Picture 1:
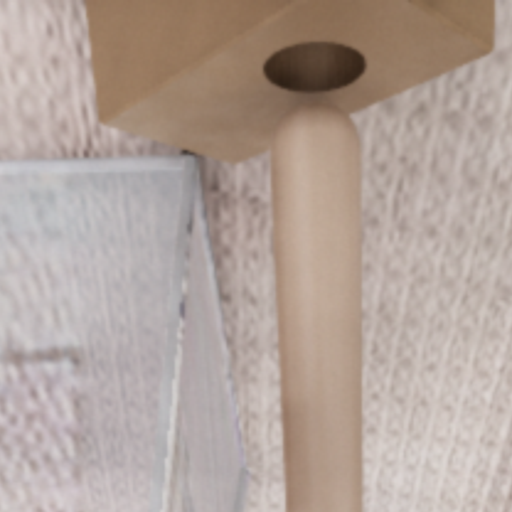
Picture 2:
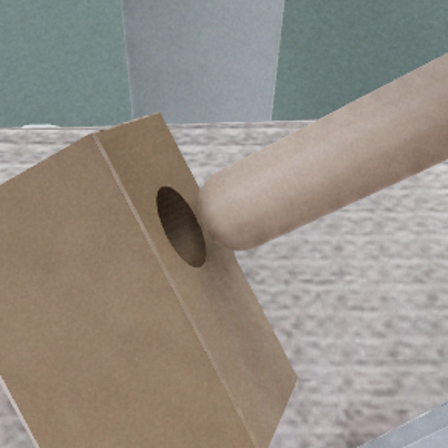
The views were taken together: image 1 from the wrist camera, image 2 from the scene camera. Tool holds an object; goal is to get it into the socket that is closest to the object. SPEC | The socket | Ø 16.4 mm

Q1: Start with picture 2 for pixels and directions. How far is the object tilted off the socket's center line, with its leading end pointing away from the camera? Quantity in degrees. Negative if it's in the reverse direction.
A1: 1
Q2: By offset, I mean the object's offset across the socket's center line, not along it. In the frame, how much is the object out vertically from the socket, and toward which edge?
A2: 1.6 mm, toward the bottom edge
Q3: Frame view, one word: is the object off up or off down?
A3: down
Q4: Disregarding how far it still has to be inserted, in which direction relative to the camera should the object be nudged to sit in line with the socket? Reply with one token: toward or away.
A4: toward
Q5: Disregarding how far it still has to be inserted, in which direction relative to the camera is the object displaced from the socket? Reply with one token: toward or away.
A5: away
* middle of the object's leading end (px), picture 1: [313, 111]
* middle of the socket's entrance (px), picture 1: [314, 68]
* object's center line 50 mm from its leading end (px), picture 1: [322, 434]
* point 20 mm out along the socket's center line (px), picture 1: [318, 215]
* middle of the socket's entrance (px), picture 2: [182, 226]
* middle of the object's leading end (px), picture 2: [210, 222]
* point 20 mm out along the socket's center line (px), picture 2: [277, 180]
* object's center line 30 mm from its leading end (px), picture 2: [360, 149]
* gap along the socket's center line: 4.8 mm
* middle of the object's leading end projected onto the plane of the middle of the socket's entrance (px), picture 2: [188, 232]
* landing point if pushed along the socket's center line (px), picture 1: [312, 75]
